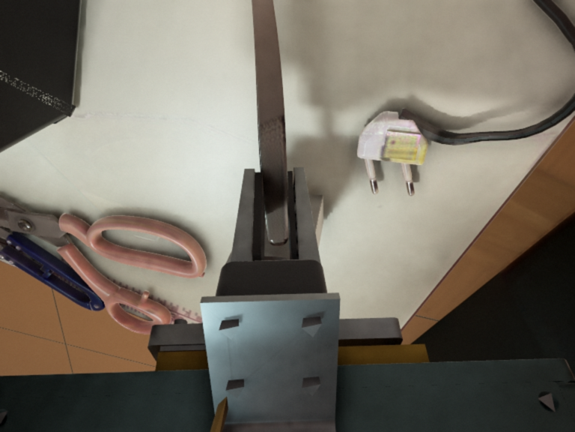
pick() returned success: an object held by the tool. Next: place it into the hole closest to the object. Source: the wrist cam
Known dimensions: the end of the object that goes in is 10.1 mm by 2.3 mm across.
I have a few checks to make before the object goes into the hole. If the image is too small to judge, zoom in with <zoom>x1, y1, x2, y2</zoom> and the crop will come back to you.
<zoom>210, 160, 320, 270</zoom>
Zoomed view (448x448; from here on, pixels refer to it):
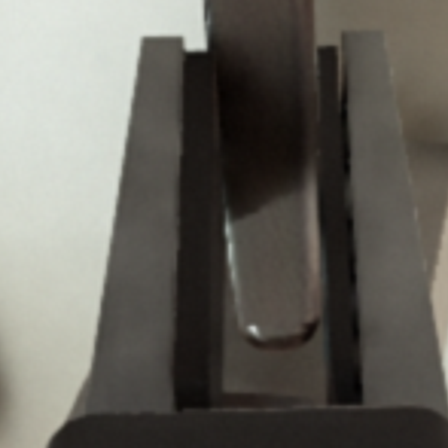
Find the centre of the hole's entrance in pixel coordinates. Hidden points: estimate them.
(259, 406)
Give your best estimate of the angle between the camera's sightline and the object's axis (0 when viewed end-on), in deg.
54.6°
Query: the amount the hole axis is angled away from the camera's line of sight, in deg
51.6°
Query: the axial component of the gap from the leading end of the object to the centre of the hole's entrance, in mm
2.5 mm
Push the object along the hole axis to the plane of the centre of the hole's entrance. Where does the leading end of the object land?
(282, 371)
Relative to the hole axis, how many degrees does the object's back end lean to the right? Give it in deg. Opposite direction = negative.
0.4
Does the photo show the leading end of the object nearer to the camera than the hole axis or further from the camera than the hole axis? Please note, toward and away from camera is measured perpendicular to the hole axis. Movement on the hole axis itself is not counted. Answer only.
further
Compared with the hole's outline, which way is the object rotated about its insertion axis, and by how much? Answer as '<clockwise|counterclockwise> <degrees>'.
counterclockwise 12.1
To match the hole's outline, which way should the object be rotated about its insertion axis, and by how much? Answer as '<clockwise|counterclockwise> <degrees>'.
clockwise 12.1
